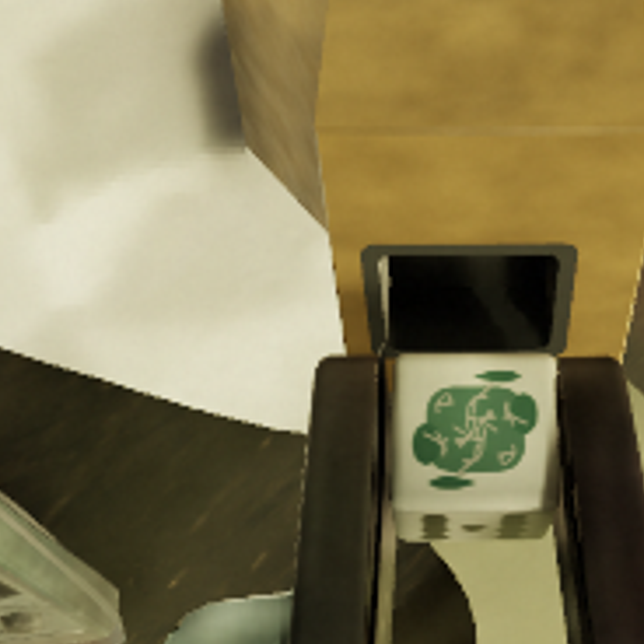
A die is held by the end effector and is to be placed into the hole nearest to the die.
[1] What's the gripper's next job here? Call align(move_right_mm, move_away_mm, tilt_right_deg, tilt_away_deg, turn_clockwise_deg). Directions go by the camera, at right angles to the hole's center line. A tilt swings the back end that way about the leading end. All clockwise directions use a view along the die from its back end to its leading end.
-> align(-0.3, 6.0, 0, -11, -1)
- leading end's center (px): x=473, y=376
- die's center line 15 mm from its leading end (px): x=475, y=517
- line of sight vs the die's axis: 71°
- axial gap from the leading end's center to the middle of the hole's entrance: 13.0 mm
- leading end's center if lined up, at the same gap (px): x=471, y=404
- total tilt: 11°
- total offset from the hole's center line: 6.0 mm
